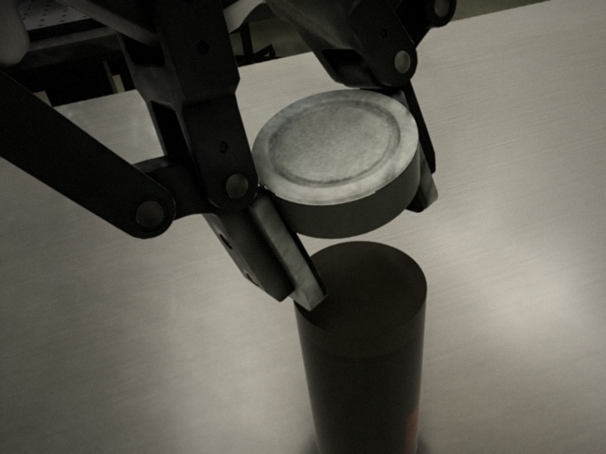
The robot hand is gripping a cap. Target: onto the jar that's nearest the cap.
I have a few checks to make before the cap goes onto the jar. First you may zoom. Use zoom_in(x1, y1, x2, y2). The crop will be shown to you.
zoom_in(210, 60, 540, 390)
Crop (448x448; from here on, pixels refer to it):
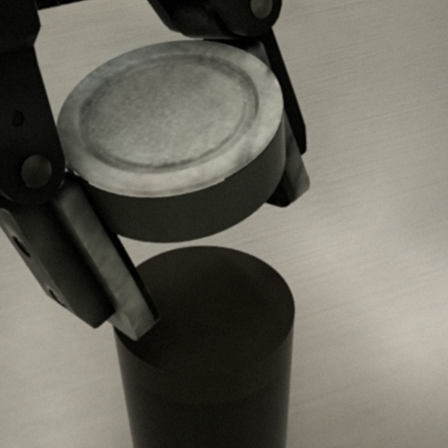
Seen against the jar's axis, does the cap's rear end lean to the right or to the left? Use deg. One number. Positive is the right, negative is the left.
-5.2
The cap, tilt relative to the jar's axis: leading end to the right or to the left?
right
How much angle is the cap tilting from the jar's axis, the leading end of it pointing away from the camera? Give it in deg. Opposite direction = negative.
11.1
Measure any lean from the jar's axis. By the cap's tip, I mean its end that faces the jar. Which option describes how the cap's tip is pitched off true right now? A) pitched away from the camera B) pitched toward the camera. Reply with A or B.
A
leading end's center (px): [176, 160]
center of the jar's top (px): [200, 304]
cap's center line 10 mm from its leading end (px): [168, 120]
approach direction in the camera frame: [0.11, 0.78, 0.61]
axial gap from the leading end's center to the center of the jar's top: 37 mm
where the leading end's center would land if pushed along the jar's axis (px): [186, 299]
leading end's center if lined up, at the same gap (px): [193, 164]
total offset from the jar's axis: 4 mm
